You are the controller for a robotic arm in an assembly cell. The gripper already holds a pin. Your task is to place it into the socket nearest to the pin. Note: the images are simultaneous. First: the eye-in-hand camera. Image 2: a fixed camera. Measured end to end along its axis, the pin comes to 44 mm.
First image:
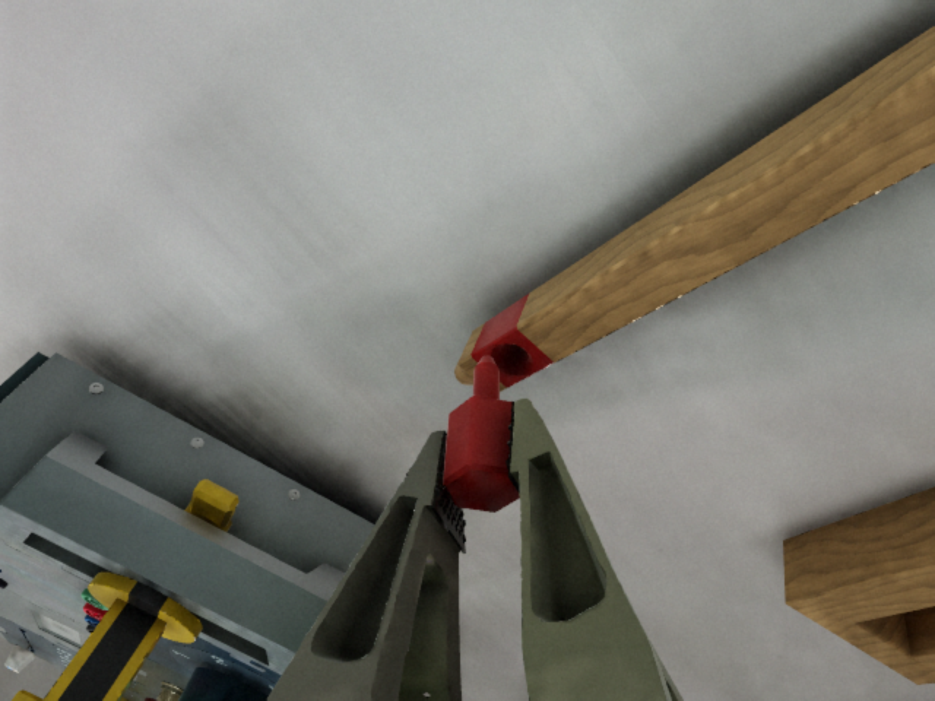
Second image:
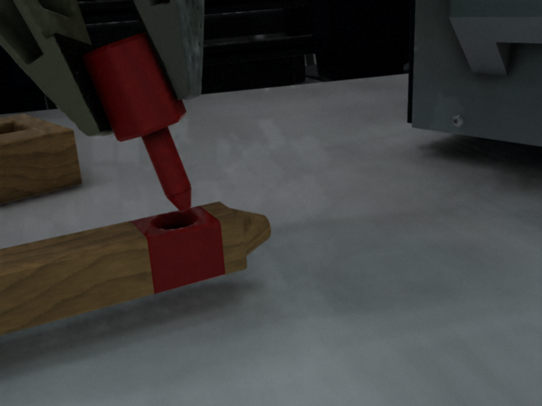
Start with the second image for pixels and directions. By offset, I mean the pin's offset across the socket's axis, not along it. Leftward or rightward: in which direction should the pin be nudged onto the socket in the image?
Leftward
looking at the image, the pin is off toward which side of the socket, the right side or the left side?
the right side
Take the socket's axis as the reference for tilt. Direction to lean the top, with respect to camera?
Toward the camera.
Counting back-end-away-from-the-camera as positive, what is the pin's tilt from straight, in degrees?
6 degrees
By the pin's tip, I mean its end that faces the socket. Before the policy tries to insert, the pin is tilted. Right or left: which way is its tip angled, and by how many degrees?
Right, 15 degrees
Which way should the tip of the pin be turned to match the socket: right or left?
Left
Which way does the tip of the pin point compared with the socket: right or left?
Right
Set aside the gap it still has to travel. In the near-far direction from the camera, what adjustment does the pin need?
Move it farther from the camera.
